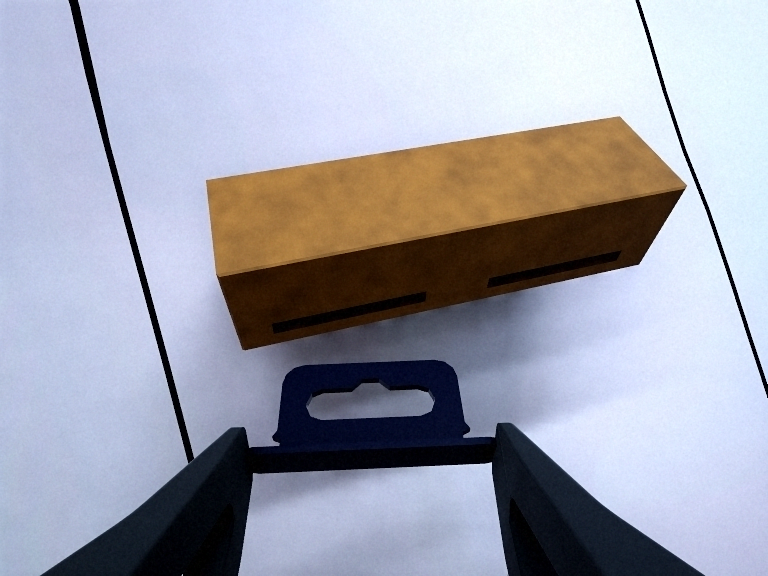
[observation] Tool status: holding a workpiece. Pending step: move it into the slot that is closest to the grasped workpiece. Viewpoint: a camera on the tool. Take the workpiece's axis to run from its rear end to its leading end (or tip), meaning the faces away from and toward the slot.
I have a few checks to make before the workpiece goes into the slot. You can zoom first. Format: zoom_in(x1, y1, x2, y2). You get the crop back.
zoom_in(140, 120, 490, 470)
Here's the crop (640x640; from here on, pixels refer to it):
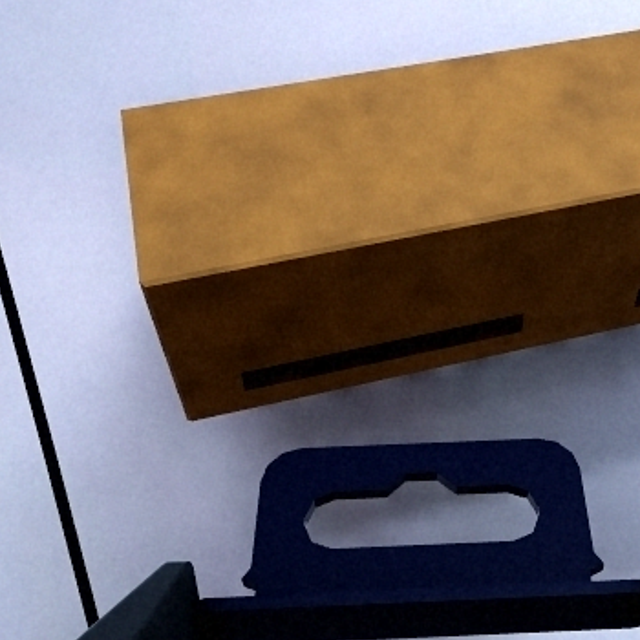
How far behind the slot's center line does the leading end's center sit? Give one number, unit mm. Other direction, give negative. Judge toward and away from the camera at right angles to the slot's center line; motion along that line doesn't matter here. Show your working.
Leading end at [420, 447], slot at [386, 351]
Gap along the axis ≈ 21.8 mm
Pushed straight in, it lands at [381, 321]
Its miss has a component of 29.9 px toward the viewer
Scale that way ≈ 3.95 px/mm
Offset = 29.9 / 3.95 = 7.6 mm
Final answer: -7.6
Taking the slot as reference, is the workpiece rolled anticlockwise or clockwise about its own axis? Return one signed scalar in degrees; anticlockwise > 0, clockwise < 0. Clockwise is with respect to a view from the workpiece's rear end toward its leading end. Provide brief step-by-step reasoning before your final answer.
Across its leading end, its midline runs from [277, 453] to [561, 441]
Matched to the slot, that would run from [277, 451] to [561, 443]
So it's rolled about 1° anticlockwise
Final answer: 1
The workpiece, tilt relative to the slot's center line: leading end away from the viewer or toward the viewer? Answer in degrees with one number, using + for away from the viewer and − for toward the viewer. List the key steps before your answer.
If it were straight, the workpiece would be seen about 61° from end-on
It's seen about 54° from end-on
Its rear end leans 61 - 54 = 7° toward the viewer, so its leading end points away from the viewer
Final answer: 7
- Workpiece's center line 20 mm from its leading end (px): [423, 586]
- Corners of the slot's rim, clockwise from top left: [240, 373], [524, 313], [521, 331], [244, 391]
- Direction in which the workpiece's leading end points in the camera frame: [-0.04, -0.72, 0.69]
